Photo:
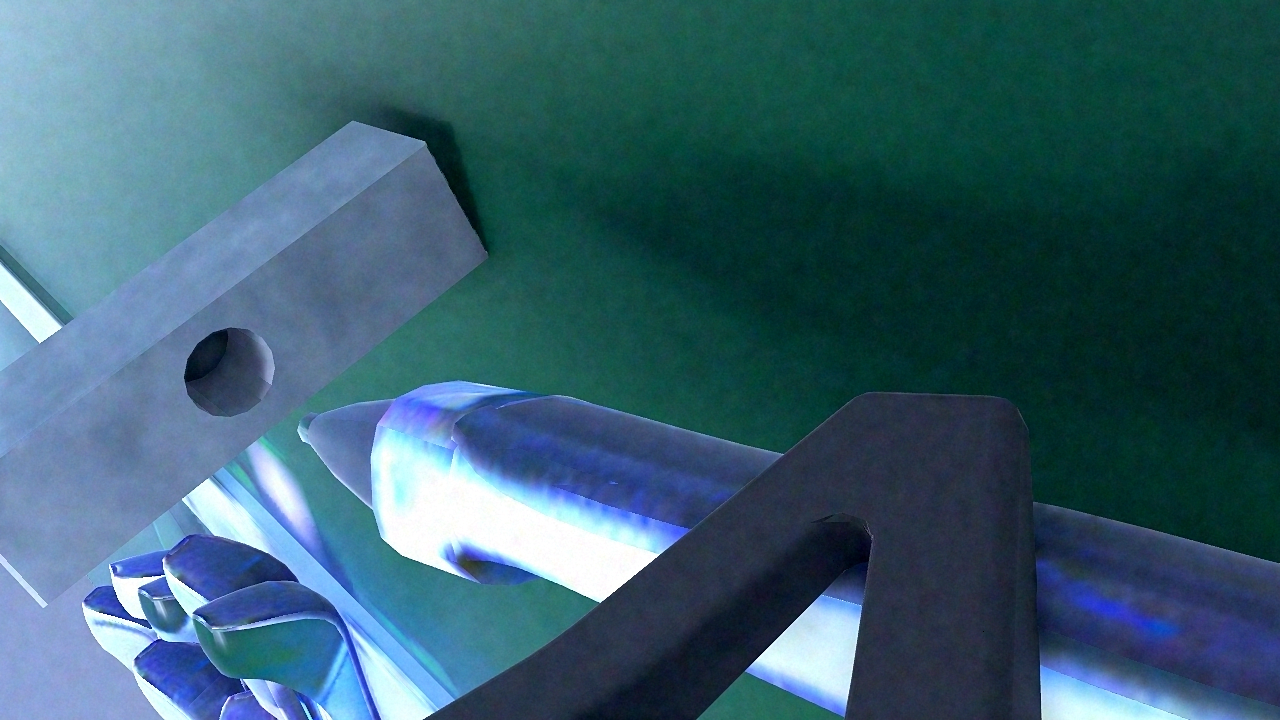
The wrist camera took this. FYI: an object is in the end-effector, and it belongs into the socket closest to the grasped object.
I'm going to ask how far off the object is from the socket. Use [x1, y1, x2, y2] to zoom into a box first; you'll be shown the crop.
[70, 200, 480, 610]
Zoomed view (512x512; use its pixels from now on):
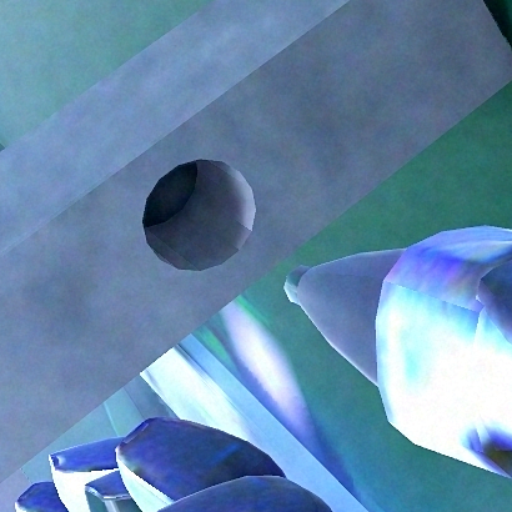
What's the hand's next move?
Swing the object's back end 6° left and 7° toward the bottom of the picture, pivoting on its leading end. Move the object 1.6 mm right and 1.7 mm toward the bottom of the picture. Then guide it straight in.
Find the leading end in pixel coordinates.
(295, 282)
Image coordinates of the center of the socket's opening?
(200, 215)
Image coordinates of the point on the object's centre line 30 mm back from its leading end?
(446, 330)
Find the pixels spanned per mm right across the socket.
7.9
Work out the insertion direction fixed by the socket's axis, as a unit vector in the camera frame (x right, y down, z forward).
[-0.59, -0.25, 0.77]
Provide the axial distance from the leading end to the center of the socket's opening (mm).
33.2 mm
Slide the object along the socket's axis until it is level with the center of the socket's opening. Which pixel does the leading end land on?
(186, 204)
